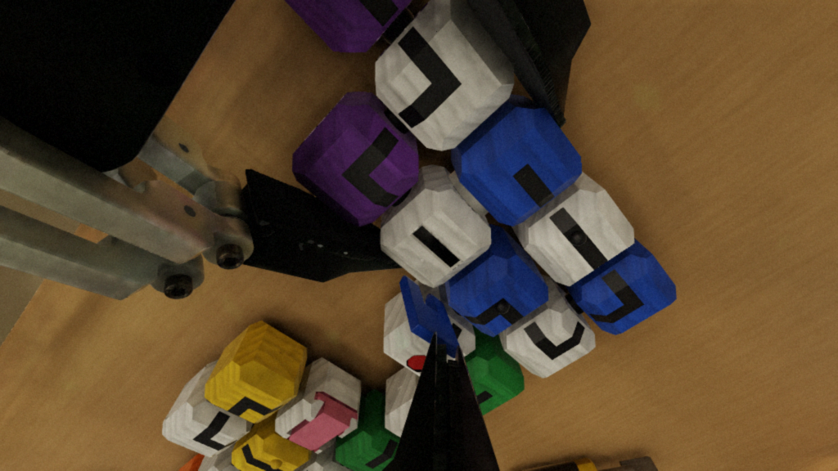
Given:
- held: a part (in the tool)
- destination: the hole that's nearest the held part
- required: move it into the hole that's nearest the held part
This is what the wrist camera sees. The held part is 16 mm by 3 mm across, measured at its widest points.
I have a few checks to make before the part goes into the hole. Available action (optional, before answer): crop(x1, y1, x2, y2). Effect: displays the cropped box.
crop(330, 200, 510, 380)
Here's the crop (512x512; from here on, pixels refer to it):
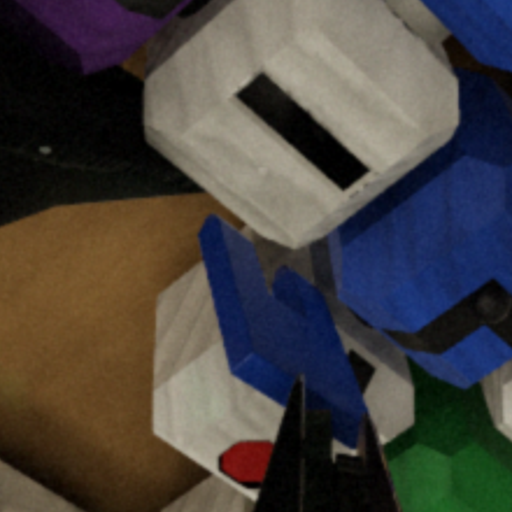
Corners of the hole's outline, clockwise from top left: [235, 98], [263, 74], [371, 172], [343, 193]

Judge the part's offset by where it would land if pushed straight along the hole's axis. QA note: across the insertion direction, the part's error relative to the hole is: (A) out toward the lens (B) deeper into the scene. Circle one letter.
B
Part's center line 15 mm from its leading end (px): [287, 347]

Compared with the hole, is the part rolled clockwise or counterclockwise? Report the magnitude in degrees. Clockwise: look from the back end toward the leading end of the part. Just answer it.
1 deg counterclockwise

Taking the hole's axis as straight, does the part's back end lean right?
Yes
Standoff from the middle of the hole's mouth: 0.54 cm
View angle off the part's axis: 38 deg

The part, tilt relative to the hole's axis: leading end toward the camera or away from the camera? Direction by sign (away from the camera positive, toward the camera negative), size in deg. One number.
0
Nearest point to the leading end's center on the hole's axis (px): [309, 165]
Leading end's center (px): [256, 249]
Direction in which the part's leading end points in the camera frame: [-0.19, -0.47, 0.86]
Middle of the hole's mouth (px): [304, 136]
